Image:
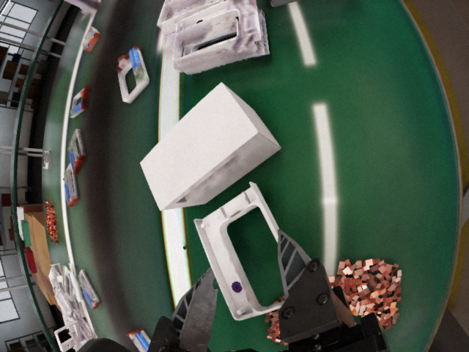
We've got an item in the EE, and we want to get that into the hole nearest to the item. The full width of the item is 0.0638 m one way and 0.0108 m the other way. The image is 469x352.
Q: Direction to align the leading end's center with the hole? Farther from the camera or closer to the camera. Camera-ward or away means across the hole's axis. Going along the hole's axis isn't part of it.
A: closer
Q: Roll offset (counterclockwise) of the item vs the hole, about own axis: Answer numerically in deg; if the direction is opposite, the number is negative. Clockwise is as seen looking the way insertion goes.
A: -1
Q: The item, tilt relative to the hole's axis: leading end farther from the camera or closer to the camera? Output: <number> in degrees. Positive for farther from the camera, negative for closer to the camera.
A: 11
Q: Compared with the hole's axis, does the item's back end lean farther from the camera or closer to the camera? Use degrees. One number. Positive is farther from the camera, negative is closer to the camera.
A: -11
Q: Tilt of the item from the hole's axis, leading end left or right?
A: right
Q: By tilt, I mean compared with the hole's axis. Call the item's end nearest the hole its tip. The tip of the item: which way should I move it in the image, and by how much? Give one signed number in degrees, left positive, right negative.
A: 6°
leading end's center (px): (223, 203)
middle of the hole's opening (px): (208, 181)
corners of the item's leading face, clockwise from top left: (193, 220), (250, 181), (256, 184), (201, 220)
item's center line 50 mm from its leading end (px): (247, 257)
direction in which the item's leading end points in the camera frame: [-0.39, -0.81, 0.45]
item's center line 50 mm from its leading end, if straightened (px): (253, 254)
